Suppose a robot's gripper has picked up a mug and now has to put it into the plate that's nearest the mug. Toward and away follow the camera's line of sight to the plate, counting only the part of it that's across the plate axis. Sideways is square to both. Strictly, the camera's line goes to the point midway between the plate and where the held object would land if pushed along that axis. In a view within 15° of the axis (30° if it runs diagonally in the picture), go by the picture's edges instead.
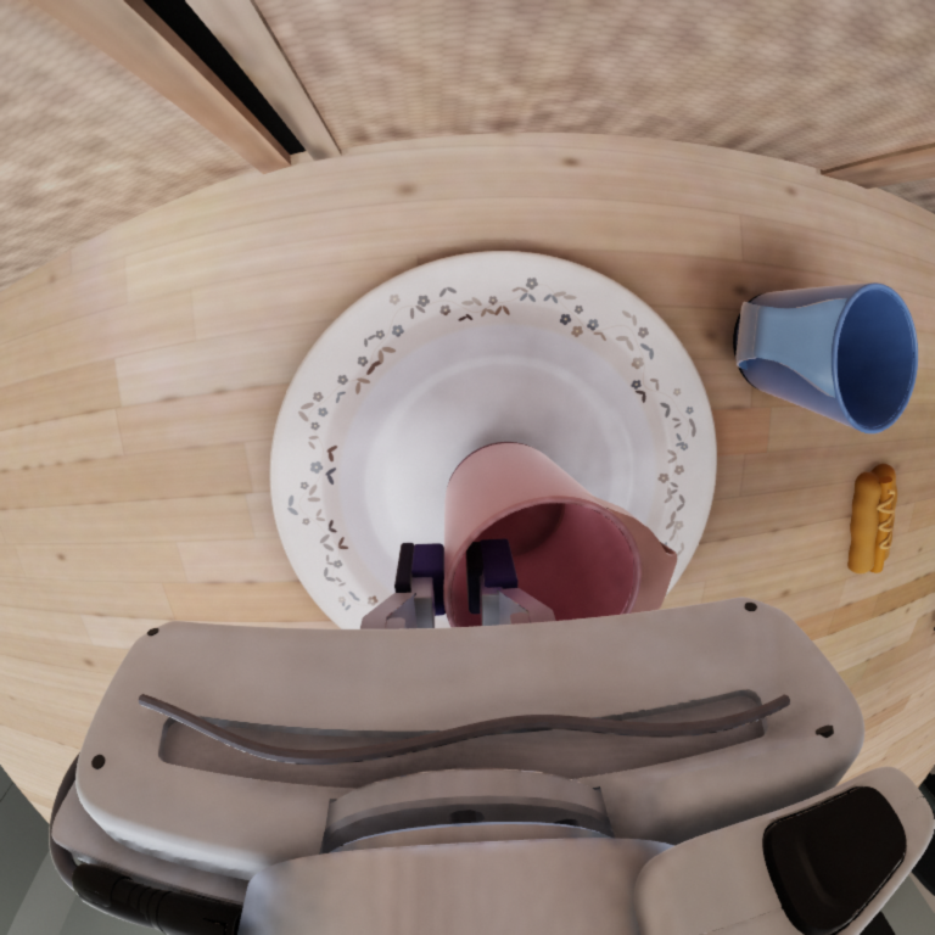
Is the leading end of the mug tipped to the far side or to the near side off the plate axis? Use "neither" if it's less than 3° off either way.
neither
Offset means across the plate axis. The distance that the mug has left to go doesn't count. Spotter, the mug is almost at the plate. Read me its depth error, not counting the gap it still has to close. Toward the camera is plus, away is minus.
+2.9 mm
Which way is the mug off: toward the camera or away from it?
Toward the camera, 2.9 mm.
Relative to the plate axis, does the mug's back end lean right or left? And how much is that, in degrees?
right, 1°
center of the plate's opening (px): [505, 499]
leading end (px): [504, 499]
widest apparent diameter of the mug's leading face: 118 px
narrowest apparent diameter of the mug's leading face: 109 px
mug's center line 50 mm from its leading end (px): [522, 537]
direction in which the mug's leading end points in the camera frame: [-0.08, -0.28, 0.96]
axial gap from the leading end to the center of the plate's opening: 6.4 mm
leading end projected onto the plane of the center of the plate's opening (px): [503, 495]
